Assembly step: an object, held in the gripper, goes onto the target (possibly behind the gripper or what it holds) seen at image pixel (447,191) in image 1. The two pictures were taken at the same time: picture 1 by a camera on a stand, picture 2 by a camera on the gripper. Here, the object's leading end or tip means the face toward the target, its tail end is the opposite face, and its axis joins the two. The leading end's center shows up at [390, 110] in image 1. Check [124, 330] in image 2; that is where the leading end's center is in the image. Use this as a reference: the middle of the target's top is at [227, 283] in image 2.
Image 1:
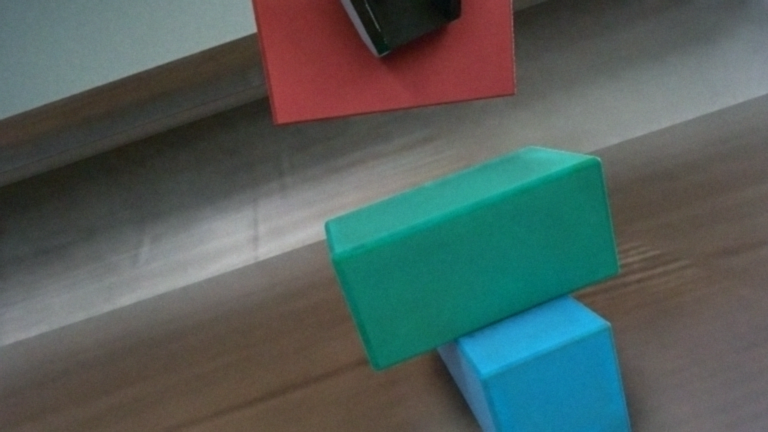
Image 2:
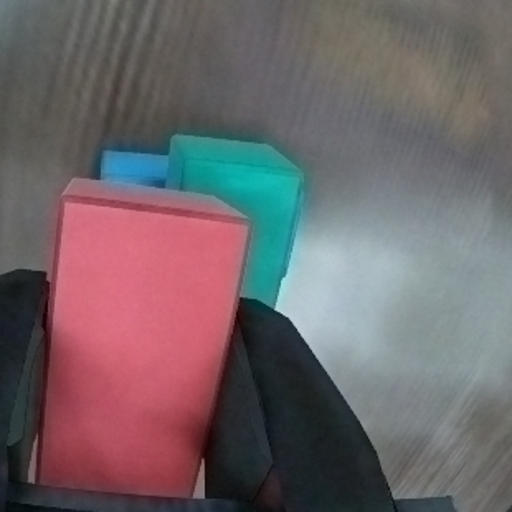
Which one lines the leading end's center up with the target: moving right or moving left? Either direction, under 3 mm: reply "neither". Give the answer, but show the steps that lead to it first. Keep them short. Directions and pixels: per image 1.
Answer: Leading end at [390, 110], target at [447, 191]
Gap along the axis ≈ 20.2 mm
Pushed straight on, it lands at [411, 177]
Its miss has a component of 30.2 px left
Scale that way ≈ 3.83 px/mm
Offset = 30.2 / 3.83 = 7.9 mm
So: right
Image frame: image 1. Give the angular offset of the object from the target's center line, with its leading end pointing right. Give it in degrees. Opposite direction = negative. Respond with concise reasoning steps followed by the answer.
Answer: Leading end at [390, 110]
10 mm back along its center line: [386, 72]
If it were straight, that would be at [379, 74]
The difference has a component of 6.9 px right
At about 3.7 px/mm, that's 6.9 / 3.7 = 1.9 mm
Its tail end leans asin(1.9 / 10) = 11° that way, so its leading end points left
So: -11
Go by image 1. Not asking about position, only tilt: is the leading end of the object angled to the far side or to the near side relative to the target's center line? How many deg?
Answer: 3° to the near side
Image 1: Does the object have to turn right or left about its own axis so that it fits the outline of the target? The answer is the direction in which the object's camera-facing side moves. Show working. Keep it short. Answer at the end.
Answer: Across its leading end, its midline runs from [280, 124] to [495, 96]
Matched to the target, that would run from [280, 124] to [492, 97]
So it's rolled about 3° left
So: right
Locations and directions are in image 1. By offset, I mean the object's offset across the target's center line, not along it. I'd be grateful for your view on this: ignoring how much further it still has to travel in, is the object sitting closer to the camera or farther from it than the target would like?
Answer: farther
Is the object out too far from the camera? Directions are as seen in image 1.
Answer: Yes
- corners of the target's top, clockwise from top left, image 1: [321, 221], [531, 143], [605, 154], [328, 259]
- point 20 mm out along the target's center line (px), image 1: [423, 108]
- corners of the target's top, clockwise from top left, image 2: [184, 157], [308, 171], [257, 383], [154, 379]
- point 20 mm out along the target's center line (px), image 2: [245, 327]
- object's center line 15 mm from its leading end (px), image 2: [126, 359]
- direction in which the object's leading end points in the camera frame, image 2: [-0.03, -0.29, 0.96]
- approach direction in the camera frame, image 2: [-0.03, -0.47, 0.88]
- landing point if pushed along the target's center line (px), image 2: [121, 285]
